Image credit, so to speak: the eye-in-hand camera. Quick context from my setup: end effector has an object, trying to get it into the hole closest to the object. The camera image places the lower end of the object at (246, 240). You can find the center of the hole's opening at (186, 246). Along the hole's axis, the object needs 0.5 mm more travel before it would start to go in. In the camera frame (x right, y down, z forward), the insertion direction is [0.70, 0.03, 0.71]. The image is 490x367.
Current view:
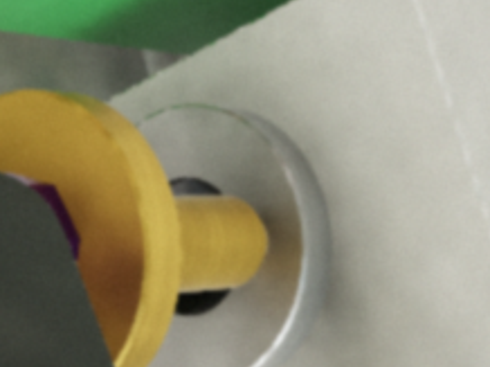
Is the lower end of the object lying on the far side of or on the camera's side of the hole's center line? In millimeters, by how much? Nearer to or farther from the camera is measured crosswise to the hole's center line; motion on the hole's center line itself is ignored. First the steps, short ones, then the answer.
Leading end at (246, 240), hole at (186, 246)
Gap along the axis ≈ 0.5 mm
Pushed straight in, it lands at (249, 240)
Its miss has a component of 63.4 px towards the camera
Scale that way ≈ 8.9 px/mm
Offset = 63.4 / 8.9 = 7.1 mm
=> 7.1 mm to the camera's side
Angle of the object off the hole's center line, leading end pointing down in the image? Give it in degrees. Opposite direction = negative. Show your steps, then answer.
Leading end at (246, 240)
20 mm back along its center line: (94, 248)
If it were straight, that would be at (91, 241)
The difference has a component of 6.6 px down in the image
At about 12.9 px/mm, that's 6.6 / 12.9 = 0.5 mm
Its back end leans asin(0.5 / 20) = 1° that way, so its leading end points up in the image
=> -1
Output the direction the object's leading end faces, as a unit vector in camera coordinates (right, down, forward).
[0.69, 0.01, 0.72]
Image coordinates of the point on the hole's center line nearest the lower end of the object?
(183, 246)
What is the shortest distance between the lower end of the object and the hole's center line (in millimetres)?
7.1
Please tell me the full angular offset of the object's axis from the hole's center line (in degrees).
2
